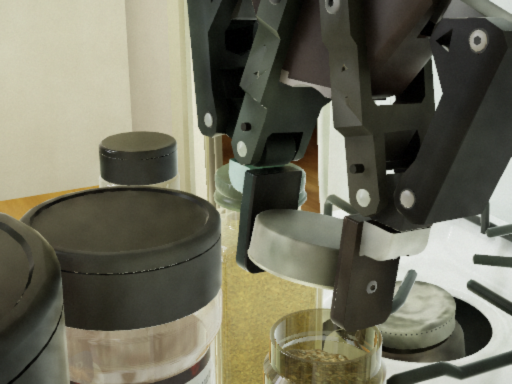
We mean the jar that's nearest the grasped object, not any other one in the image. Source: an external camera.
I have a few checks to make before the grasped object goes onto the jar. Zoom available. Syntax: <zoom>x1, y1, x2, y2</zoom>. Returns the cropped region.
<zoom>140, 144, 380, 384</zoom>
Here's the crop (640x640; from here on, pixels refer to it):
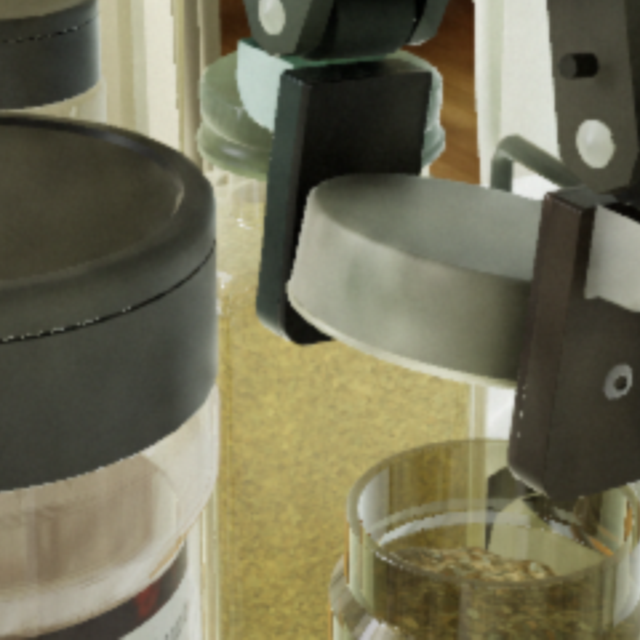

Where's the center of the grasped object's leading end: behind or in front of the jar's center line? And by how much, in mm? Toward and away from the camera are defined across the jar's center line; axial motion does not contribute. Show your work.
Lower end at (460, 326), jar at (495, 507)
Gap along the axis ≈ 25.2 mm
Pushed straight on, it lands at (456, 501)
Its miss has a component of 4.4 px away from the viewer
Scale that way ≈ 3.8 px/mm
Offset = 4.4 / 3.8 = 1.2 mm
=> 1.2 mm behind

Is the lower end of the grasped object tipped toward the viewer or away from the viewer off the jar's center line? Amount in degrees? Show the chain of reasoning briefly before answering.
Lower end at (460, 326)
10 mm back along its center line: (477, 252)
If it were straight, that would be at (462, 253)
The difference has a component of 4.1 px away from the viewer
At about 3.1 px/mm, that's 4.1 / 3.1 = 1.3 mm
Its top leans asin(1.3 / 10) = 7° that way, so its lower end points toward the viewer
=> 7° toward
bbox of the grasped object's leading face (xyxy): [286, 265, 635, 394]
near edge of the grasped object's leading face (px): (461, 384)
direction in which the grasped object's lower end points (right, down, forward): [-0.19, 0.96, 0.22]
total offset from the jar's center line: 5.3 mm
